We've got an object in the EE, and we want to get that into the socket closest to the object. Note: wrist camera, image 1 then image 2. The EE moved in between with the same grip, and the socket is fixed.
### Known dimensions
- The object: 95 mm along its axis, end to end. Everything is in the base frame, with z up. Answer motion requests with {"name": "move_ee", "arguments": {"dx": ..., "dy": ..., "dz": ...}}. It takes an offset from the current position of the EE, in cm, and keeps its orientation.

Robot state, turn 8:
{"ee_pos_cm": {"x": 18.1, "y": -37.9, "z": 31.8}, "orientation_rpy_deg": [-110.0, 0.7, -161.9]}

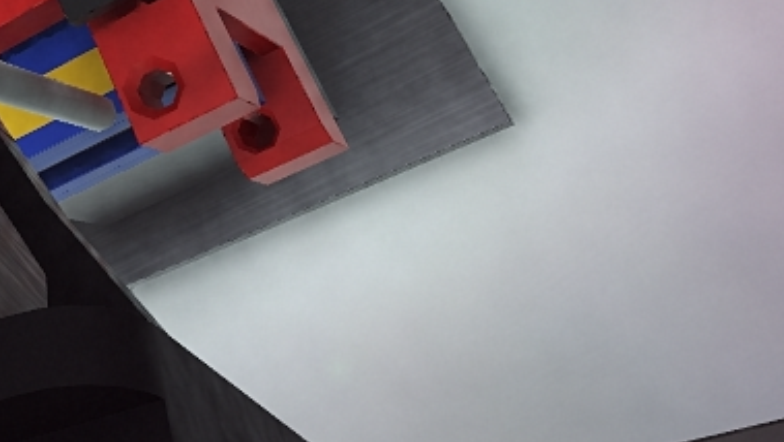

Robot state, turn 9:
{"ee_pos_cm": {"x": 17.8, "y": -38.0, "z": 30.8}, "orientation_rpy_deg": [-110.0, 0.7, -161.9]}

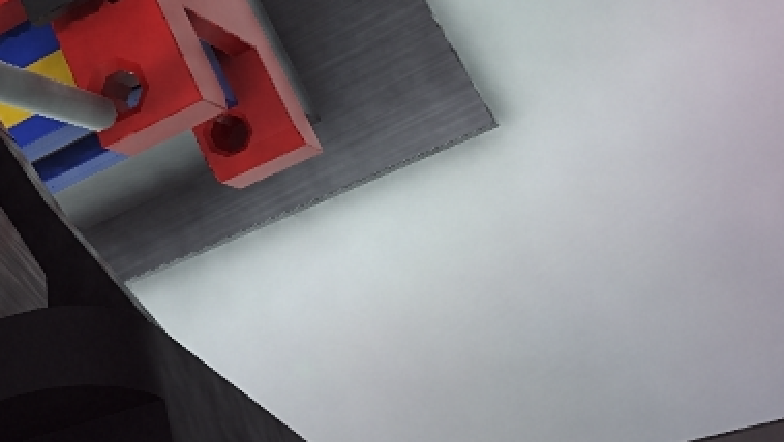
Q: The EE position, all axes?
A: {"x": 17.8, "y": -38.0, "z": 30.8}

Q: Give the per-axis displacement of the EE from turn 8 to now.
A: {"x": -0.3, "y": -0.1, "z": -1.0}

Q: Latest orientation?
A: [-110.0, 0.7, -161.9]
